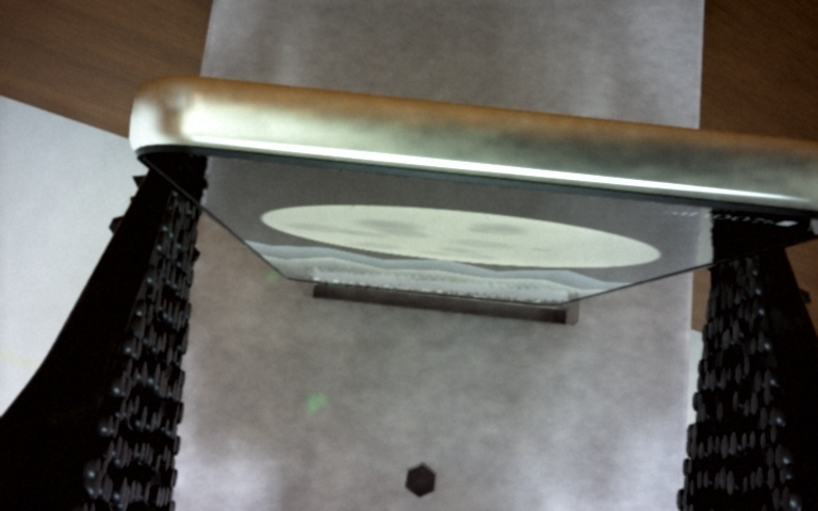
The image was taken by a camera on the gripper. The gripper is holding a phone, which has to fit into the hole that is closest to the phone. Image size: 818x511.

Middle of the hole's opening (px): [440, 294]
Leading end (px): [421, 279]
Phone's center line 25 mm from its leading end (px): [426, 272]
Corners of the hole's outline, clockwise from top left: [305, 263], [580, 292], [578, 326], [300, 296]
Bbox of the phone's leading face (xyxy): [295, 253, 545, 306]
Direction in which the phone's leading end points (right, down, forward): [-0.04, 0.10, 0.99]

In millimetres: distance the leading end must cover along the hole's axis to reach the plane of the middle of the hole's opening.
Can't tell exactly when looking along the axis: about 0 to 19 mm. A side view would help.
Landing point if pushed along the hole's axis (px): [421, 283]

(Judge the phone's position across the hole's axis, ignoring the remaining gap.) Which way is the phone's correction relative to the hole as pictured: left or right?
Right

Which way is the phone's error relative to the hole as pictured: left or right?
Left

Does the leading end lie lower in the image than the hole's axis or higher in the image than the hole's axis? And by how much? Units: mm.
3.1 mm higher

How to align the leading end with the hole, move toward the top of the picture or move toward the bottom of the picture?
Down

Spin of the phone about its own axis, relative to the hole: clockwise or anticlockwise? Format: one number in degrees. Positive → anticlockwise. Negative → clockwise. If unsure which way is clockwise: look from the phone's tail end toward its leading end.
0.8

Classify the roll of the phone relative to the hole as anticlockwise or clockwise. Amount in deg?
0.8° anticlockwise

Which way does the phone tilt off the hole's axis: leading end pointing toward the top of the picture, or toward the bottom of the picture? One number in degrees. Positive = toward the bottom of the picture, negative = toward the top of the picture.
-8.3

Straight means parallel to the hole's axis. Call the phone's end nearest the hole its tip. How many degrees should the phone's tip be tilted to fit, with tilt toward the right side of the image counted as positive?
2.6°
